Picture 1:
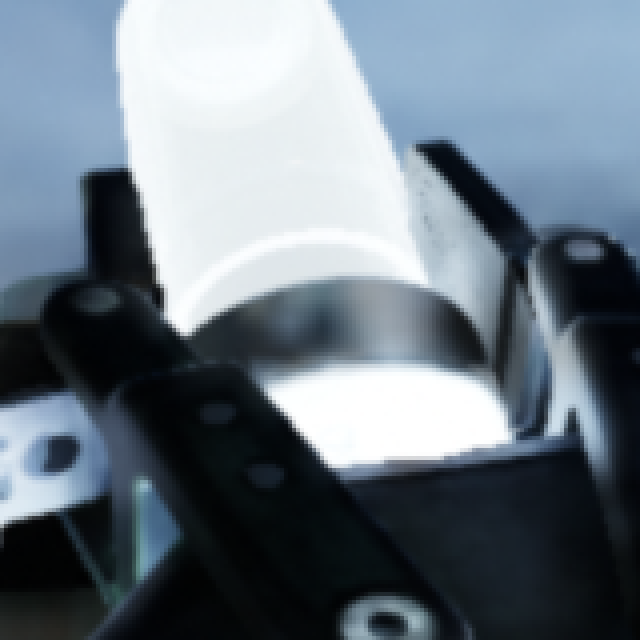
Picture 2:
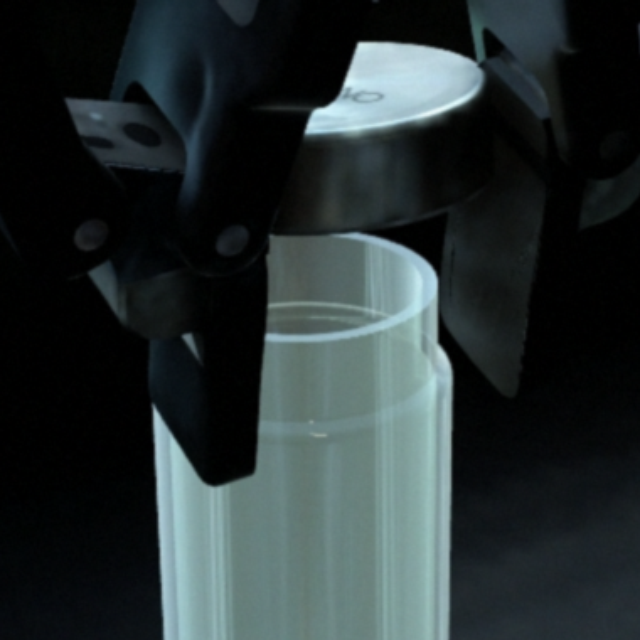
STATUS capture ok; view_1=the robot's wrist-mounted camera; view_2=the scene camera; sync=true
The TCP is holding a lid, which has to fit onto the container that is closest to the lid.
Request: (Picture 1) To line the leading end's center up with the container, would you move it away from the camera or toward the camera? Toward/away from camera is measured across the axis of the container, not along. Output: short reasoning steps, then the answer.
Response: Picture 1: leading end at (313, 393), container at (301, 335)
Picture 2: leading end at (332, 181), container at (300, 281)
Let g be the gap along the axis, d the offset away from picture 1's camera, and s the offset to the right in picture 1
s ≈ -0.2 mm
In picture 1 it looks 7.5 mm out along the axis: 0.71 g + 0.7 d = 7.5
In picture 2 it looks 4.3 mm across the axis (right is positive): -0.65 d - 0.76 s = 4.3
Solving: g = 16.9 mm, d = -6.4 mm
Answer: away
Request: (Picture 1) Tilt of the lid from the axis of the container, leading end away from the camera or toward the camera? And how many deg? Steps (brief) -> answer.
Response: Leading end at (313, 393)
10 mm back along its center line: (329, 458)
If it were straight, that would be at (327, 453)
The difference has a component of 5.4 px away from the camera
At about 5.12 px/mm, that's 5.4 / 5.12 = 1.1 mm
Its back end leans asin(1.1 / 10) = 6° that way, so its leading end points toward the camera
Answer: toward, 6 degrees
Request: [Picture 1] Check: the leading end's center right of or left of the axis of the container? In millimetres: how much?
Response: left, 0.2 mm
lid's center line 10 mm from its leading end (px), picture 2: (326, 110)
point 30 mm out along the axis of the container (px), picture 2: (299, 77)
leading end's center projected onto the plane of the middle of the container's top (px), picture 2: (332, 295)
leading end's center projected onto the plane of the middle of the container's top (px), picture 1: (293, 303)
